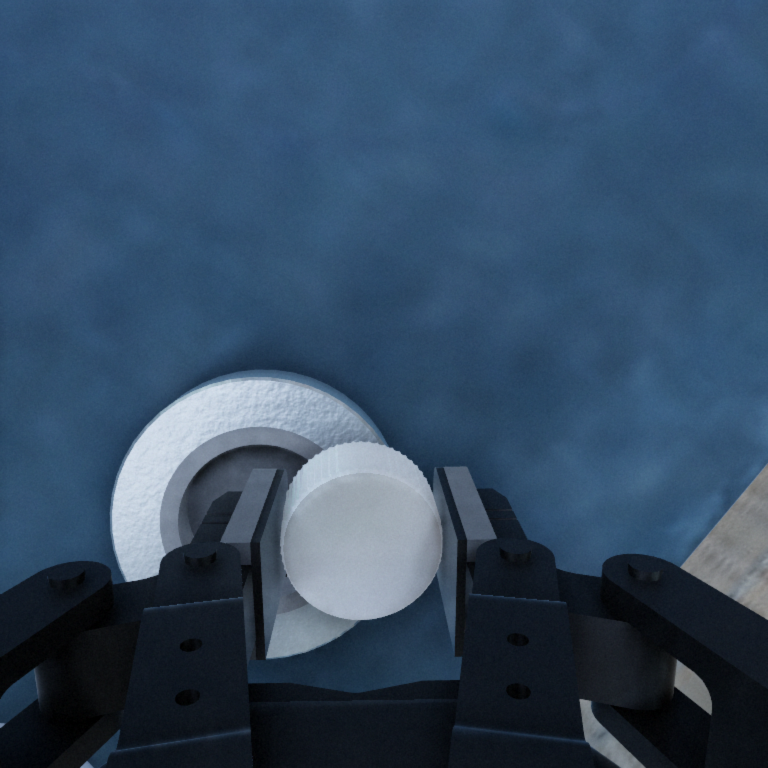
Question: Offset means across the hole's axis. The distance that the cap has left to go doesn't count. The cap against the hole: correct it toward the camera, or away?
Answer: away

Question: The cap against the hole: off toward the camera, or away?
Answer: toward the camera

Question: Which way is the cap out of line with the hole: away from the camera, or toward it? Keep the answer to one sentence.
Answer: It is out of line toward the camera.

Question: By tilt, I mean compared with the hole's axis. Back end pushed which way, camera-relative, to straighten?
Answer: Toward the camera.

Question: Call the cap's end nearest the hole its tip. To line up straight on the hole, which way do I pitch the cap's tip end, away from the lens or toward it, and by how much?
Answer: Away from the lens, 4°

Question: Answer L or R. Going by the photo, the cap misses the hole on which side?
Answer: R
